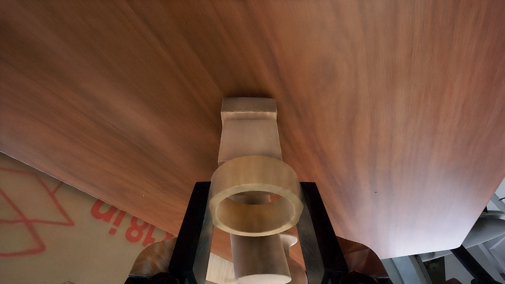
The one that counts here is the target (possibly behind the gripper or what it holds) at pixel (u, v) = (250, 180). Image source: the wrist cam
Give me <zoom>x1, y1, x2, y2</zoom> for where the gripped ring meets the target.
<zoom>190, 134, 340, 284</zoom>
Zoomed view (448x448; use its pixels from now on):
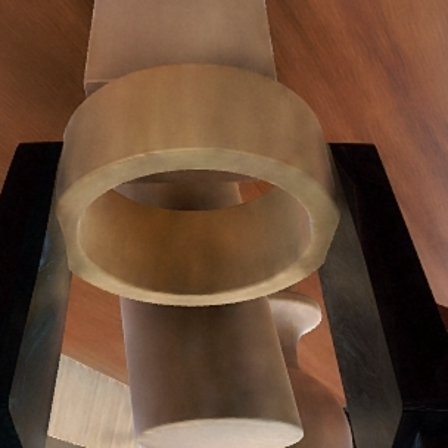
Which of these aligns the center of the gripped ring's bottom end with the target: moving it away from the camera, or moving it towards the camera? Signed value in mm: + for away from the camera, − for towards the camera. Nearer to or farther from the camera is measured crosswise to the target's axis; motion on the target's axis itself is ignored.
-0.1
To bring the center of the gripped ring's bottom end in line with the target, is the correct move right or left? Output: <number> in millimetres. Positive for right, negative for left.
-1.9
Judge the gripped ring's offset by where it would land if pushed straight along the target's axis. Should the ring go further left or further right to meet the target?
left
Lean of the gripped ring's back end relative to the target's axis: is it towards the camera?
yes
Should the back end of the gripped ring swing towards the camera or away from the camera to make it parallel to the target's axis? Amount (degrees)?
4° away
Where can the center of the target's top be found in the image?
[180, 138]
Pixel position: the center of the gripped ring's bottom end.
[193, 151]
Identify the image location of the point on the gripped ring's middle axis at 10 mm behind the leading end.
[194, 207]
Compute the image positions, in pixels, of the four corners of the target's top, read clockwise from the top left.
[80, 82], [278, 79], [262, 183], [101, 186]
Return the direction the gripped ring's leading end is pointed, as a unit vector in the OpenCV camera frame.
[-0.01, -0.66, 0.76]
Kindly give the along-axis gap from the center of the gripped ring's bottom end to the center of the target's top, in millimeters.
2.5
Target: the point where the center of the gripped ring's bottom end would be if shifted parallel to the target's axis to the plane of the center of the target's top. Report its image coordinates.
[192, 138]
